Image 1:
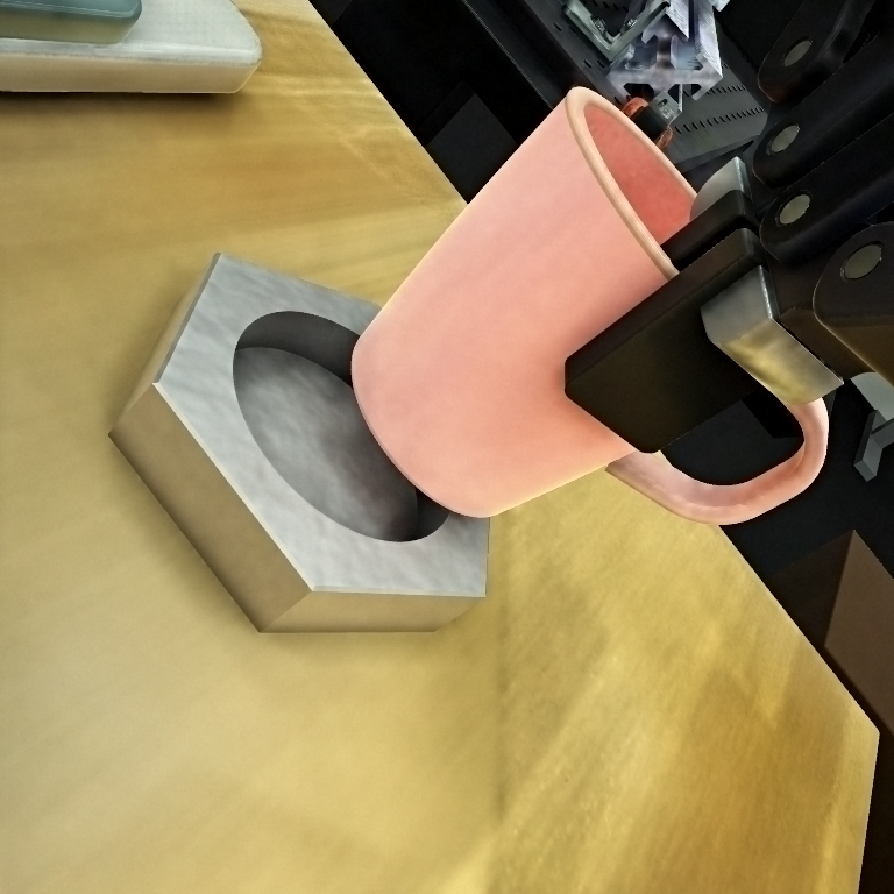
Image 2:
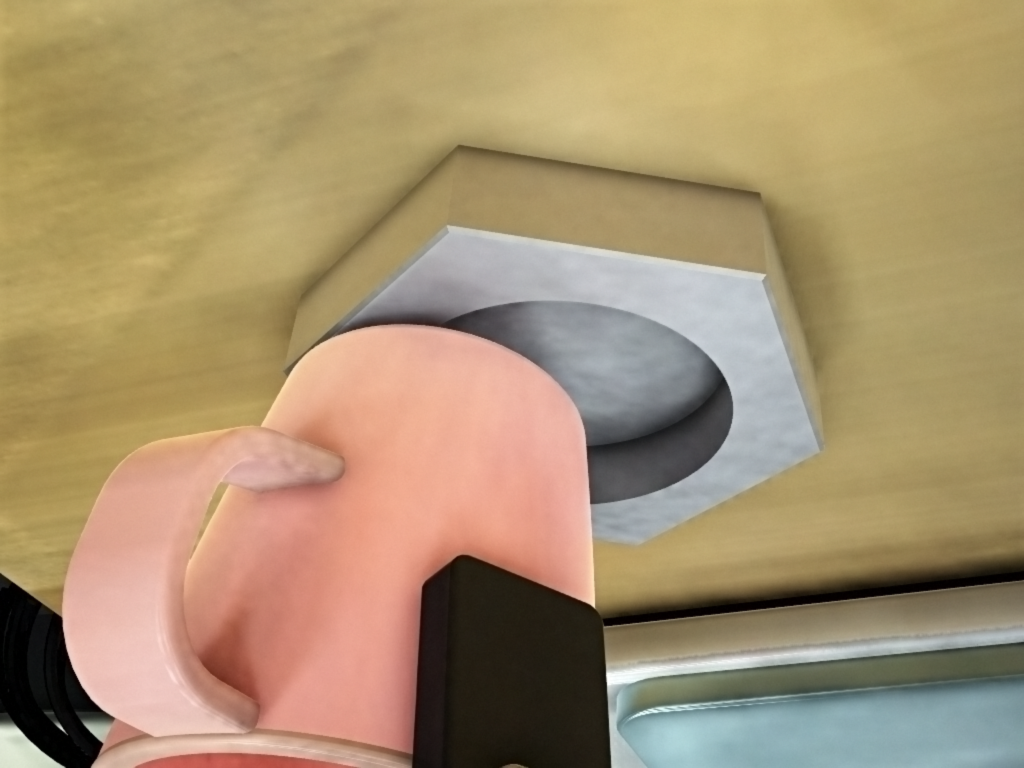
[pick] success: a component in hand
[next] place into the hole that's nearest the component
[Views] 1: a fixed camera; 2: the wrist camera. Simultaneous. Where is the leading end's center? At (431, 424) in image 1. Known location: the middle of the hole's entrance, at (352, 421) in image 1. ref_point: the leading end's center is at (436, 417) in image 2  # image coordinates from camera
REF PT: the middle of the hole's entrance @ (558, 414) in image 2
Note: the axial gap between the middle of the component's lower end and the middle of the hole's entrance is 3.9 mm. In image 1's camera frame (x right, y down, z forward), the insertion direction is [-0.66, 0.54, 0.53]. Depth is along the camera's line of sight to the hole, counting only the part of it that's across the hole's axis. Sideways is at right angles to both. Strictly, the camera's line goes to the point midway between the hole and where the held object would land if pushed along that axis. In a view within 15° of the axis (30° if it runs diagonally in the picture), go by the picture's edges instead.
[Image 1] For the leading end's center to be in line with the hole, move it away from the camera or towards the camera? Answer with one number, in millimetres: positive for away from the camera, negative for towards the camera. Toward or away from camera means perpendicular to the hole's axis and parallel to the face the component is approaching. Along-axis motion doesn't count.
-16
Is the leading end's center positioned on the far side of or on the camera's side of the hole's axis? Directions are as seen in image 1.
Far side
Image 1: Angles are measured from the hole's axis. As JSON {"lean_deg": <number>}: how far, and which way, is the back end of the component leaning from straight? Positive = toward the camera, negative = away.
{"lean_deg": -3}
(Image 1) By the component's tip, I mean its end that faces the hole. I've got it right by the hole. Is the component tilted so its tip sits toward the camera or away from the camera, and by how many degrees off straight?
Tip toward the camera, 3°
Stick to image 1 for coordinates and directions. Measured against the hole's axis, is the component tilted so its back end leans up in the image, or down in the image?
Down
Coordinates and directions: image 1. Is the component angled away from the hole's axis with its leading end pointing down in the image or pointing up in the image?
Up
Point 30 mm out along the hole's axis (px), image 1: (450, 331)
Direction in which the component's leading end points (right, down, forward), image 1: [-0.70, 0.53, 0.48]
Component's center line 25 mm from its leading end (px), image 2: (405, 556)
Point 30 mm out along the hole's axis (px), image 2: (548, 581)
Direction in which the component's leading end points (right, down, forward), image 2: [0.14, -0.78, 0.61]
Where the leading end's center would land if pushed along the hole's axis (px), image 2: (439, 398)
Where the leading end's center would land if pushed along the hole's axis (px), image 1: (419, 434)
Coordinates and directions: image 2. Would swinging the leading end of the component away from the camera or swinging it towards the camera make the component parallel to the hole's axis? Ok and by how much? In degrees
0°
